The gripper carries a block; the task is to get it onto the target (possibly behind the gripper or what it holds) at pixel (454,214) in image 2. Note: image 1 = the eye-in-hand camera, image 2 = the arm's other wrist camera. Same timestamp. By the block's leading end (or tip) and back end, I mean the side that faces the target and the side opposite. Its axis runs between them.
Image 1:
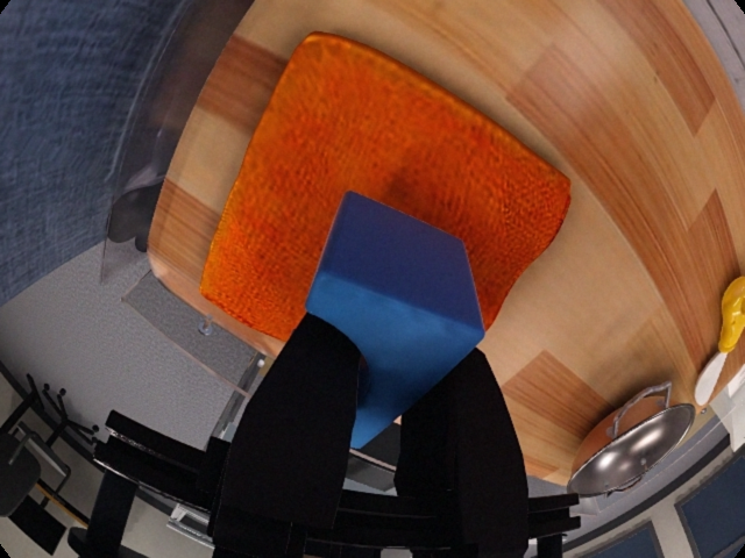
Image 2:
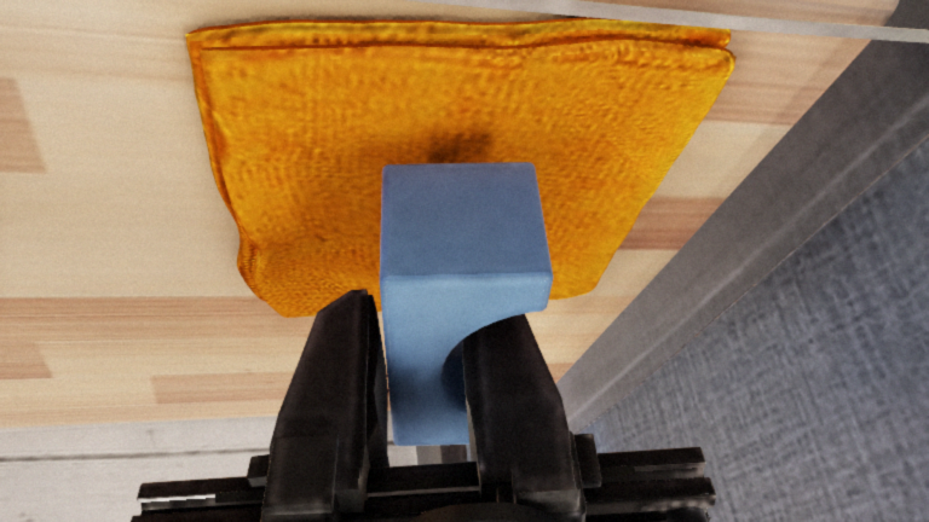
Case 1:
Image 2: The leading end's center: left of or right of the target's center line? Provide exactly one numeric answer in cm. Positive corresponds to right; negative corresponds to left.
-0.13
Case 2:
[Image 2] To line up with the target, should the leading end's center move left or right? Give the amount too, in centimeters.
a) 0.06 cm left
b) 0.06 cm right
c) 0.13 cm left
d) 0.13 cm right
d
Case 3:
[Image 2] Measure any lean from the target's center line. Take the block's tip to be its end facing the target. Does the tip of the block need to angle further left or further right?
Further left
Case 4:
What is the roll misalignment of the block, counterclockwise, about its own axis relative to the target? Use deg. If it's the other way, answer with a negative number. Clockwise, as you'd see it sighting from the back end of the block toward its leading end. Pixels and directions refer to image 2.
4
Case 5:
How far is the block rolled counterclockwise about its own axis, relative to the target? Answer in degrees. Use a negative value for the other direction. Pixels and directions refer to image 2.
4
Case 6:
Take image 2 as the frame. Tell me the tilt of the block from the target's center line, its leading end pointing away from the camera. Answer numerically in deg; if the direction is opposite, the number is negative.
12
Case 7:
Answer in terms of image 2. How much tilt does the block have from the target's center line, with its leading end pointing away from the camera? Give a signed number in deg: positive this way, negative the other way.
12
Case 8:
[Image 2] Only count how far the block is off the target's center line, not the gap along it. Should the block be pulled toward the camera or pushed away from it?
pushed
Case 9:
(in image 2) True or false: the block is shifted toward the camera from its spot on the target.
True
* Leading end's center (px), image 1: [360, 300]
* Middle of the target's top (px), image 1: [369, 249]
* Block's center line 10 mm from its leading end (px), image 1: [355, 327]
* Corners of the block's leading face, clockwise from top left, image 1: [346, 186], [466, 239], [368, 370], [285, 342]
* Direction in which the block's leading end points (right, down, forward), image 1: [0.08, -0.63, 0.78]
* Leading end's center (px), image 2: [455, 259]
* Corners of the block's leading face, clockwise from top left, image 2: [381, 160], [539, 159], [512, 335], [390, 338]
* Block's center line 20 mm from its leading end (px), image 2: [460, 334]
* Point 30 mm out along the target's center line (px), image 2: [471, 327]
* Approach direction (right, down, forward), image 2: [-0.13, -0.87, 0.48]
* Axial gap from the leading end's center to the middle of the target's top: 1.70 cm
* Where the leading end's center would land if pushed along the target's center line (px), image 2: [446, 196]
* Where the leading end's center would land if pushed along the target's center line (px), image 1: [366, 274]
